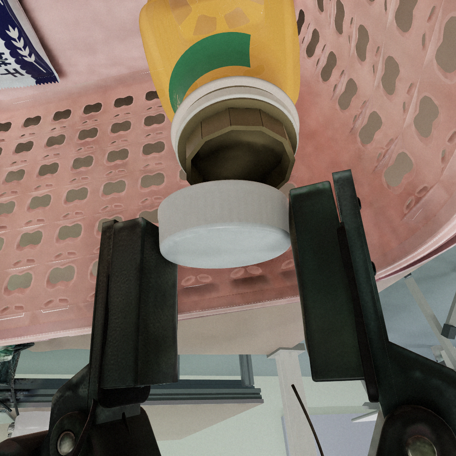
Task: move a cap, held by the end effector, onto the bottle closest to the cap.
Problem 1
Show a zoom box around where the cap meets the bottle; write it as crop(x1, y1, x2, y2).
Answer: crop(70, 30, 340, 300)
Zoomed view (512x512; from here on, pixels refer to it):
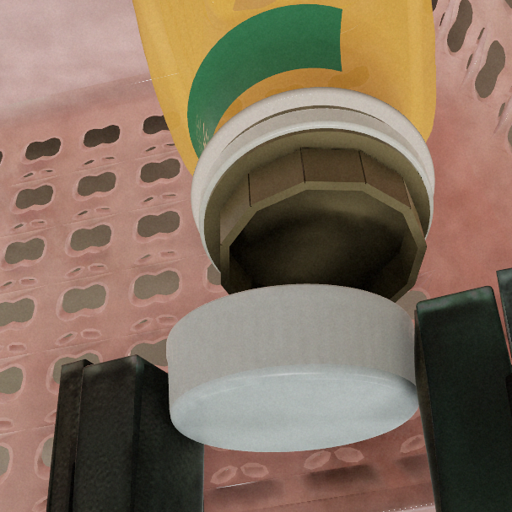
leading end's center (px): [291, 344]
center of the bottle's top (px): [322, 266]
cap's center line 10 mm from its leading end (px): [295, 403]
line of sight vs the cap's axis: 66 deg
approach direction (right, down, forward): [-0.08, -0.81, 0.59]
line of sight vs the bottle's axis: 45 deg

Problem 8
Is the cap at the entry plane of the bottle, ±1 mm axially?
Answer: no
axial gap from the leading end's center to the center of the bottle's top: 10.1 mm
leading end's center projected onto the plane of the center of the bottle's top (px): [286, 297]
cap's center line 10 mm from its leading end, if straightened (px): [295, 395]
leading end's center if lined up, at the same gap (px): [329, 313]

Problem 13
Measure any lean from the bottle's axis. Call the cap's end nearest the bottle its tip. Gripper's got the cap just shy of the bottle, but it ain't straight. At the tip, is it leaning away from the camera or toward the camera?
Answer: Toward

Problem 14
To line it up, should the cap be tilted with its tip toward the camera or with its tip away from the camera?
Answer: Tilt it 14° with its tip away from the camera.

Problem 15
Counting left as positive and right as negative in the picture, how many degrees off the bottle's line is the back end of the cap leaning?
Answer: 2°

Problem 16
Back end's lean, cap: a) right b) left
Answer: b

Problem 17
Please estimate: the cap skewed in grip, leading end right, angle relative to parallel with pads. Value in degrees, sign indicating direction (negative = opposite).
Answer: 0

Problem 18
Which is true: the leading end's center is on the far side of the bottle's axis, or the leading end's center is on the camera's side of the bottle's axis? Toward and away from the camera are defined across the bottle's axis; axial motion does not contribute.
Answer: far side

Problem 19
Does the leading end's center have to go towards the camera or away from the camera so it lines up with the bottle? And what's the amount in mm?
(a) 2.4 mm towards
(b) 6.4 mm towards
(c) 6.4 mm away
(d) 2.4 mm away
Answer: b
